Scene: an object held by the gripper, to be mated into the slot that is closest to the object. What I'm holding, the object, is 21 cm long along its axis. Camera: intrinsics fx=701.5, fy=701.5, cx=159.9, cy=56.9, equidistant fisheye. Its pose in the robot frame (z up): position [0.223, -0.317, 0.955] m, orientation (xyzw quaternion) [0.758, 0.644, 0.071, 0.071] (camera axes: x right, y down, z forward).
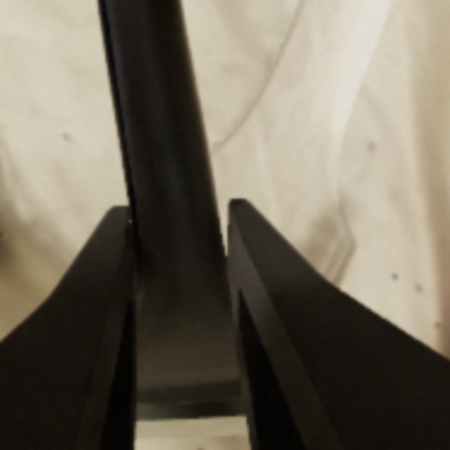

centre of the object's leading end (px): (208, 397)

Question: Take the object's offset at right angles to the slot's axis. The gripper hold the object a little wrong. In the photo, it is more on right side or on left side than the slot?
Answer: Left side

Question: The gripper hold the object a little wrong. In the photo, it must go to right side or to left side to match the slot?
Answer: Right side

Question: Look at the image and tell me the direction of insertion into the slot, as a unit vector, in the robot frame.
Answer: [0.82, -0.08, -0.57]

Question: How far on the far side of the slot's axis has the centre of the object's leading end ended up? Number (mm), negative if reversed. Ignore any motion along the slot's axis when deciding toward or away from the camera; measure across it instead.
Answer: -3

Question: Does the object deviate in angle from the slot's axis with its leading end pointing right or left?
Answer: right
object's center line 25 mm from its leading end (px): (203, 370)
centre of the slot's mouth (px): (234, 393)

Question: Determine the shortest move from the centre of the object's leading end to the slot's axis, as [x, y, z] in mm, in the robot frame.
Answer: [0.2, 7.4, -0.8]
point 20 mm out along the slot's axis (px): (239, 371)
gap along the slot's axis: 2 mm

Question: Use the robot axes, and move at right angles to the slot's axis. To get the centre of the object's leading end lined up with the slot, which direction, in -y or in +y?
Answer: +y
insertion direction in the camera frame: [0.04, 0.69, 0.72]

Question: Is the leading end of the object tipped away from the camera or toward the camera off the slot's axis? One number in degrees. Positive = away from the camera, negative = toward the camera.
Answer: 1
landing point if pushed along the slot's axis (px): (208, 398)
